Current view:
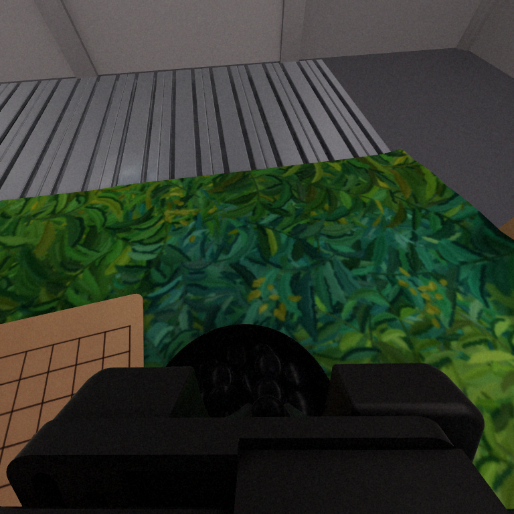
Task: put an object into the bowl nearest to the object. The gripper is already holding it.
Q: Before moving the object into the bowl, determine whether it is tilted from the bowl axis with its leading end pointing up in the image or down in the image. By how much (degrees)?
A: Unclear from this view: somewhere between 40.0° up and 34.0° down. I'd look again from closer, or from another side.

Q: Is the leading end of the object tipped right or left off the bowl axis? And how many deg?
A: Unclear from this view: somewhere between 29.0° left and 45.0° right. I'd look again from closer, or from another side.

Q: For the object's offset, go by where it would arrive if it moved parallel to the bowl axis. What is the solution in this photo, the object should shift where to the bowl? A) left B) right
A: A

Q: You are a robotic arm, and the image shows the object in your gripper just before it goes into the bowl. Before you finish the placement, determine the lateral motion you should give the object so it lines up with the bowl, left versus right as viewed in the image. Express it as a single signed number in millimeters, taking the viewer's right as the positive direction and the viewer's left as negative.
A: -16.3 mm

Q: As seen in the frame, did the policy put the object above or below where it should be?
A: Above

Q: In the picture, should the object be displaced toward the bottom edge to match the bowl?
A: Yes
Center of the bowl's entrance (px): (241, 426)
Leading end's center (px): (268, 417)
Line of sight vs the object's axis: 3.4°
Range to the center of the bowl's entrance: 18.5 cm

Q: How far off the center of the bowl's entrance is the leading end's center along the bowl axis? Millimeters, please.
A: Can't tell exactly when looking along the axis: roughly 11 to 30 mm. A look from the side would settle it.
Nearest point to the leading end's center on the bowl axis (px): (239, 428)
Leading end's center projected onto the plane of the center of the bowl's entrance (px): (267, 416)
